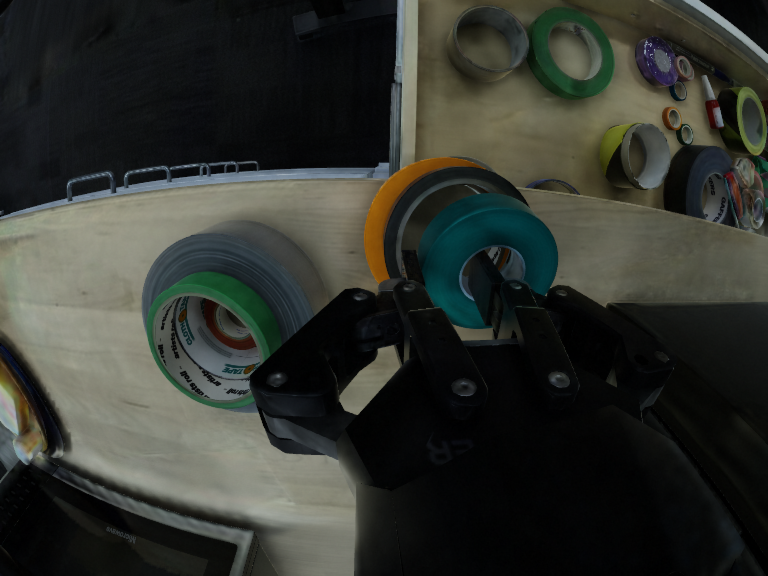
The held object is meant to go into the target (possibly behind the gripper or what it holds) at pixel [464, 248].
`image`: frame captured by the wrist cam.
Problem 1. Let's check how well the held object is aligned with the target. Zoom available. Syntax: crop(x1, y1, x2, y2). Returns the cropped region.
crop(390, 100, 680, 390)
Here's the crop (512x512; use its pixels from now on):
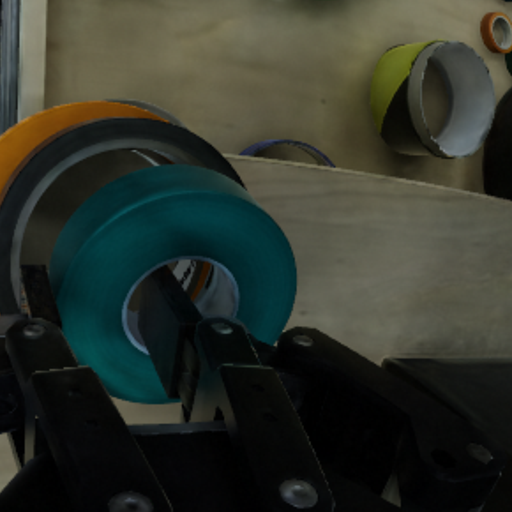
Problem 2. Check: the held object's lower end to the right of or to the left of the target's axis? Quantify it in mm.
7 mm right
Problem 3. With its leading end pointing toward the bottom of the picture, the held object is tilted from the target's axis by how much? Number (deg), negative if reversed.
-15.2
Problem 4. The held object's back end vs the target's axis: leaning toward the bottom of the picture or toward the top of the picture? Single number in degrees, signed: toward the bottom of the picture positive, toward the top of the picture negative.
+15.2
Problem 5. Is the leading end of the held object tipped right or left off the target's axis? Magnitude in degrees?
1.1° left
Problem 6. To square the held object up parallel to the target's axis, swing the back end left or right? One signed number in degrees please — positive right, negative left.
-1.1
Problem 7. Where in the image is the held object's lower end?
[164, 274]
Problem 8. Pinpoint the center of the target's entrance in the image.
[131, 262]
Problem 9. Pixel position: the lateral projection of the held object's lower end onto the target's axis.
[142, 274]
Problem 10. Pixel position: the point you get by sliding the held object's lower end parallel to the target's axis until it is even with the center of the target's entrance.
[152, 262]
